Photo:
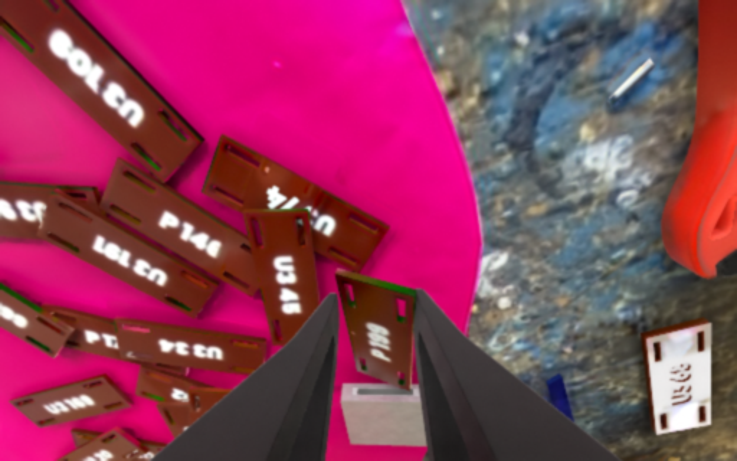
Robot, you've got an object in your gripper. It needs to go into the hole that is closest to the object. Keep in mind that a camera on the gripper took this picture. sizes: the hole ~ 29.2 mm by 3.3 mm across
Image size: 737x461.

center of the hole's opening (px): [385, 391]
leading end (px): [383, 378]
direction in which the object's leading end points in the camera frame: [0.07, 0.73, 0.68]
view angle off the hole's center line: 27°
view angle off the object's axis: 22°
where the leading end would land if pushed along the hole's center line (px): [384, 387]
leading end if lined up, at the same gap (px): [384, 382]
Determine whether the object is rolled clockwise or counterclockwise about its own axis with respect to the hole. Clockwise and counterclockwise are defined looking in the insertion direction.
clockwise
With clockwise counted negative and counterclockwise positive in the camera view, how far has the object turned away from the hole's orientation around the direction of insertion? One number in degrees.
-20°
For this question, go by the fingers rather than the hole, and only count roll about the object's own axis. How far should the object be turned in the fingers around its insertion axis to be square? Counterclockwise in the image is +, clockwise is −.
21°
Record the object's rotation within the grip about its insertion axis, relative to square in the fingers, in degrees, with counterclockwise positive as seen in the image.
-21°
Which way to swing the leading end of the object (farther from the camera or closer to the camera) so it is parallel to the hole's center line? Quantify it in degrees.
7° closer
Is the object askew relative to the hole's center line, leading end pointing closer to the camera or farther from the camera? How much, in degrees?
7° farther
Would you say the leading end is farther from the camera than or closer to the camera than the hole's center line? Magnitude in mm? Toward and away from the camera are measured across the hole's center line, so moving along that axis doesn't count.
2.1 mm farther
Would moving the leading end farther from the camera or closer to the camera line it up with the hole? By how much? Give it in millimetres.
2.1 mm closer
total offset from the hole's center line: 2.1 mm
